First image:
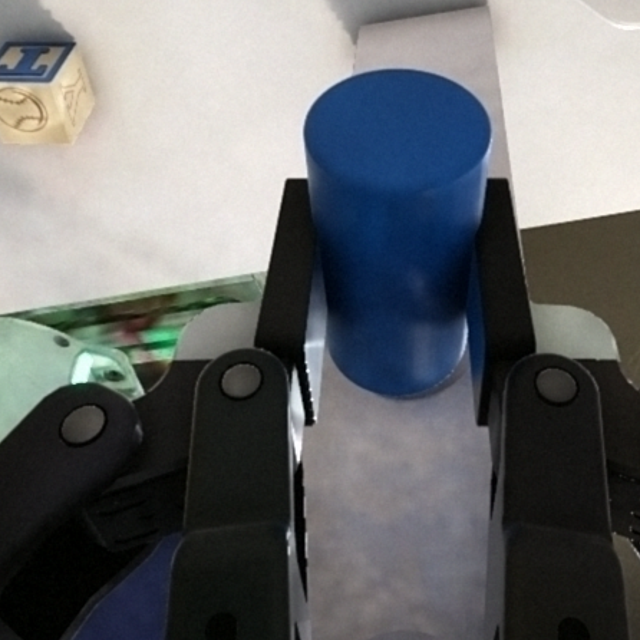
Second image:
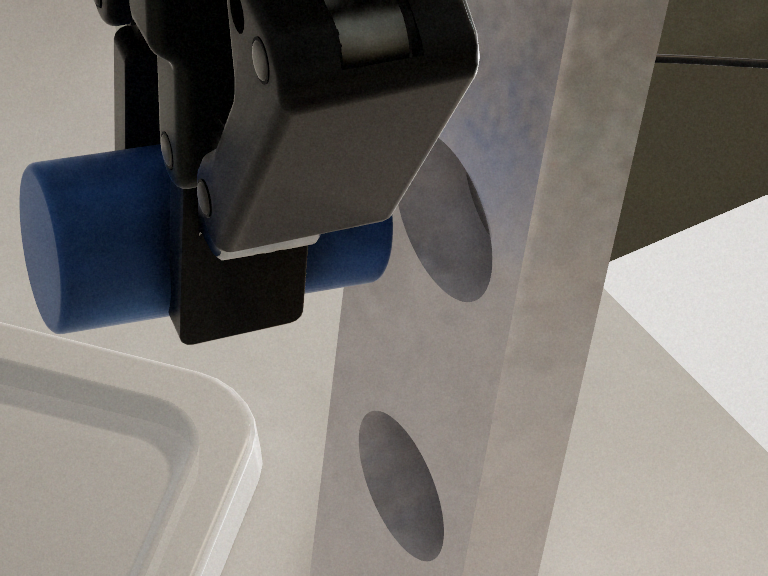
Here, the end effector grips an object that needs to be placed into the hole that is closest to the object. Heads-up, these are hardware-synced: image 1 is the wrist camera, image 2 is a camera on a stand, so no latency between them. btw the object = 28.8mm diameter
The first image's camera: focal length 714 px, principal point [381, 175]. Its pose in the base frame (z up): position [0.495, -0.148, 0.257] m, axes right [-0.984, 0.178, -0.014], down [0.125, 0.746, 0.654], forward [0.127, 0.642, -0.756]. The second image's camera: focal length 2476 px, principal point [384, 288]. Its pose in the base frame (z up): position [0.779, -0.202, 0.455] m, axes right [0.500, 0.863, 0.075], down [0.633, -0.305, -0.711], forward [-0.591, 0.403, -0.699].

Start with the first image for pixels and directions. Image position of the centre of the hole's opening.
[410, 338]

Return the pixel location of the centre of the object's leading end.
[395, 335]

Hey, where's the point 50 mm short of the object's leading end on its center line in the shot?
[397, 157]

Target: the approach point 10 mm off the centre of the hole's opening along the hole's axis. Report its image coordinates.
[403, 312]

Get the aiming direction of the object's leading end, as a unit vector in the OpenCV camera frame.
[0.01, 0.72, 0.69]

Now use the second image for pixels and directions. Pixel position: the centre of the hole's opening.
[442, 216]

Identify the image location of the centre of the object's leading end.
[364, 199]

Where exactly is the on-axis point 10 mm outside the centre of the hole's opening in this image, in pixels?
[394, 234]

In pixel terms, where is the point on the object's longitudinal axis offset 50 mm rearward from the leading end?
[84, 242]

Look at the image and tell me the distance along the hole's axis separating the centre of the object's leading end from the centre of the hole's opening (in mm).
17 mm

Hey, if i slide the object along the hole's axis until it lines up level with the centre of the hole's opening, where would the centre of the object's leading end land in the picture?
[449, 169]

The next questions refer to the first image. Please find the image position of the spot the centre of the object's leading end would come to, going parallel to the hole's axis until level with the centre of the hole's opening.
[410, 381]

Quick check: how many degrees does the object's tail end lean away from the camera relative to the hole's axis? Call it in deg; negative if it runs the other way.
-6

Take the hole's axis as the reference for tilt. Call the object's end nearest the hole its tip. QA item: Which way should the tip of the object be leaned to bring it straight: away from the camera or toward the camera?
The tip should be leaned 6° toward the camera.

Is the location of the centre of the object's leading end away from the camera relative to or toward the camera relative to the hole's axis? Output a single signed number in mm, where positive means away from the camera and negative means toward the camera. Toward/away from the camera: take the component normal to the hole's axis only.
-11

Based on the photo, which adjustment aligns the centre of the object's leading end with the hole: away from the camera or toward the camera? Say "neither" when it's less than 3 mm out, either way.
Away

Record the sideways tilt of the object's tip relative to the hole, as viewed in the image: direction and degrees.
Left, 10°

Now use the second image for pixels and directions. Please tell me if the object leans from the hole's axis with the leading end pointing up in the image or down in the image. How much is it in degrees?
Down, 10°

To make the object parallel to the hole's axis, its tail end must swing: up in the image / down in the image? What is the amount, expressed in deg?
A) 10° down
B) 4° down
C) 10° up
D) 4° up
A
